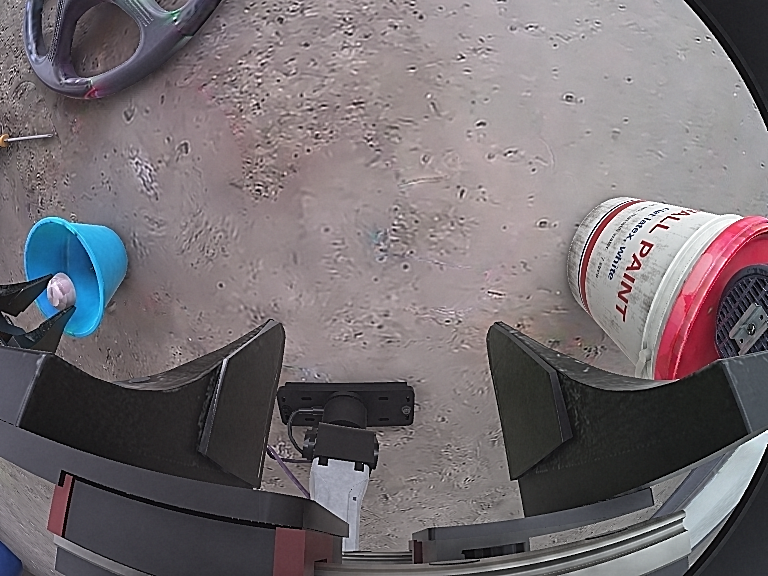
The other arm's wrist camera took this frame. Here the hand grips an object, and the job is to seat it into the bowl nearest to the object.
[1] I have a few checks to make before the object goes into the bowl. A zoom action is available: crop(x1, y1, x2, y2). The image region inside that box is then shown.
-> crop(0, 180, 210, 390)
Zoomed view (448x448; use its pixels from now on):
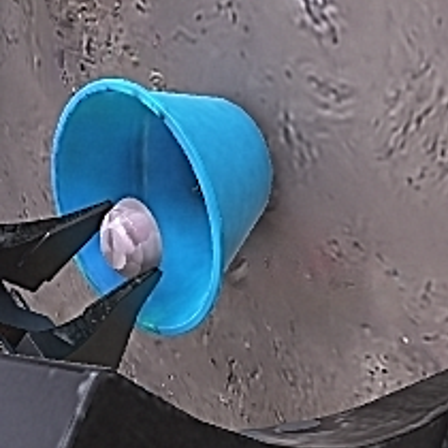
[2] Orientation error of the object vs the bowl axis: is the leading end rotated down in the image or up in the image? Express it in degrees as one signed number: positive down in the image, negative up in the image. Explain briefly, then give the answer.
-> Leading end at [136, 237]
20 mm back along its center line: [115, 247]
If it were straight, that would be at [116, 250]
The difference has a component of 2.6 px up in the image
At about 1.66 px/mm, that's 2.6 / 1.66 = 1.6 mm
Its tail end leans asin(1.6 / 20) = 5° that way, so its leading end points down in the image
Answer: 5
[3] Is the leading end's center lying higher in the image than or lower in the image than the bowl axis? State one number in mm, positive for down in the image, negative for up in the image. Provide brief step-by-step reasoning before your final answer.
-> Leading end at [136, 237], bowl at [142, 206]
Gap along the axis ≈ 12.9 mm
Pushed straight in, it lands at [149, 230]
Its miss has a component of 24.6 px down in the image
Scale that way ≈ 1.58 px/mm
Offset = 24.6 / 1.58 = 15.6 mm
Answer: 15.6
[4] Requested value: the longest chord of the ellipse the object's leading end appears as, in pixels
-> 83 px
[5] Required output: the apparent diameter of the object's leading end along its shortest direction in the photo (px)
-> 46 px
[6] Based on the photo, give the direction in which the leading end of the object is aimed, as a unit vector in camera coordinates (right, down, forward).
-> [-0.01, -0.29, 0.96]
